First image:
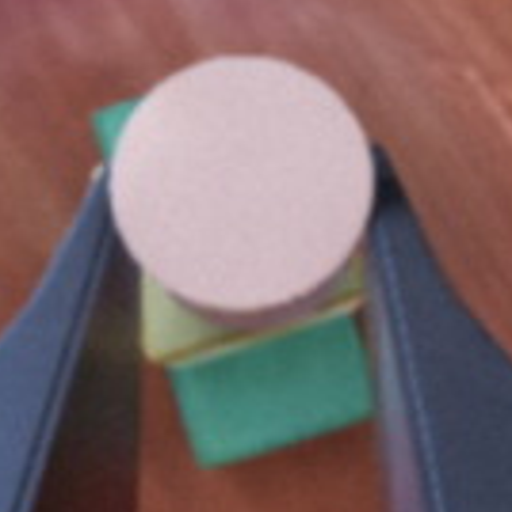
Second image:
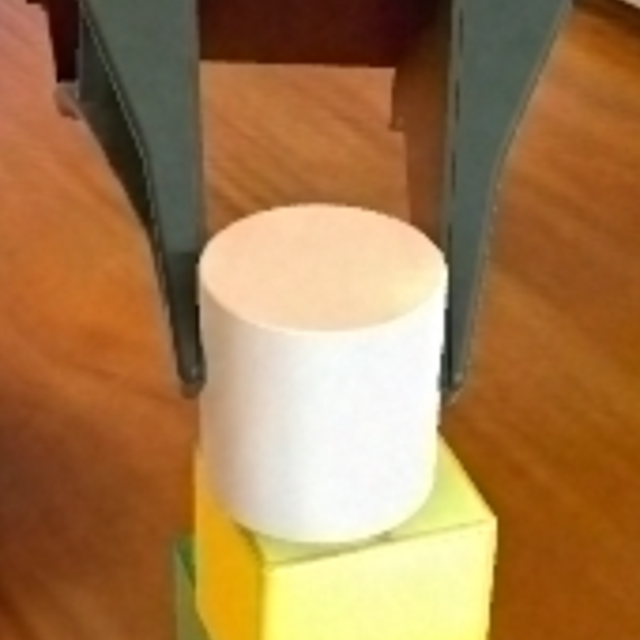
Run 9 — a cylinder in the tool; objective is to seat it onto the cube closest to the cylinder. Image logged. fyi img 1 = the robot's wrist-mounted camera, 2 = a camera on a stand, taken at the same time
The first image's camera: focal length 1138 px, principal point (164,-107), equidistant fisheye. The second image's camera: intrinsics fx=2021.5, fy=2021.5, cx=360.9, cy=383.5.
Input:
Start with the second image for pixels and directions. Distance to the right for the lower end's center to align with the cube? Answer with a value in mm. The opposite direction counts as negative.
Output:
3.2
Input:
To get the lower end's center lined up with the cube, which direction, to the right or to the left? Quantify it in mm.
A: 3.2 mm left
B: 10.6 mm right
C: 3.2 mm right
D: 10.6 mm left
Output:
C
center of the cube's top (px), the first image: (226,231)
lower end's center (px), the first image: (250,225)
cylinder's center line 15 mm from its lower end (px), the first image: (246,205)
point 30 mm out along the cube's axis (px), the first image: (212,192)
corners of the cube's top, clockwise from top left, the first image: (85,168), (298,95), (374,293), (150,370)
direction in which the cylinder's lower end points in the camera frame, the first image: [0.11, 0.45, 0.89]
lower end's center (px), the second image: (318,472)
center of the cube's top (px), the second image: (343,476)
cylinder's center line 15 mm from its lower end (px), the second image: (320,371)
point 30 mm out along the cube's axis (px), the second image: (350,266)
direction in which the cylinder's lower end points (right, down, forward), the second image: [-0.03, 0.82, 0.57]
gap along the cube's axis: 1.1 mm
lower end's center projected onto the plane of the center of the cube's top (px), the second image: (317,479)
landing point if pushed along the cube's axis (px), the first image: (250,227)
